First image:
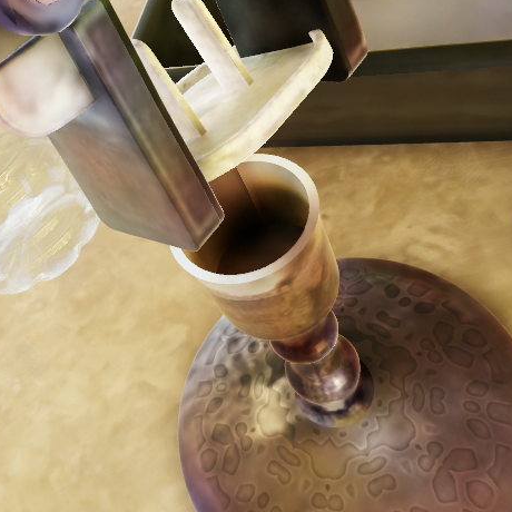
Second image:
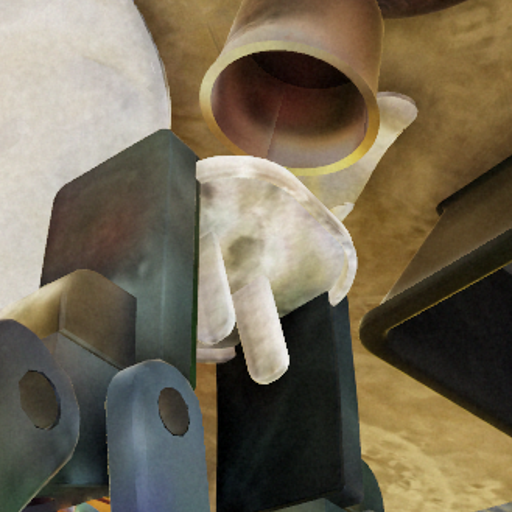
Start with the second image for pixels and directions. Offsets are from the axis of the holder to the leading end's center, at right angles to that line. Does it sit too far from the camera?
Yes.

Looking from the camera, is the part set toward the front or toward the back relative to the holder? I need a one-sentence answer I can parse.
It is set toward the back.

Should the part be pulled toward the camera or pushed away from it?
pulled

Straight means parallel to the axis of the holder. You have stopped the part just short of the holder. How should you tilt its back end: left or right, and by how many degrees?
Left, 21.0°

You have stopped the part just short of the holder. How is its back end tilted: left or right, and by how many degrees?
Right, 21.0°

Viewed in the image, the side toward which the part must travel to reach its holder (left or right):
Right

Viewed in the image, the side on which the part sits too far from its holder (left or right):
Left

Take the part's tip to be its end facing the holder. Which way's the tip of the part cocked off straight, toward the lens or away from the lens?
Away

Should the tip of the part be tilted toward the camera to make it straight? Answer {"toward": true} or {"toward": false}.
{"toward": true}

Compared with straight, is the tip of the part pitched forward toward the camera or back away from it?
The tip is pitched back away from the camera.
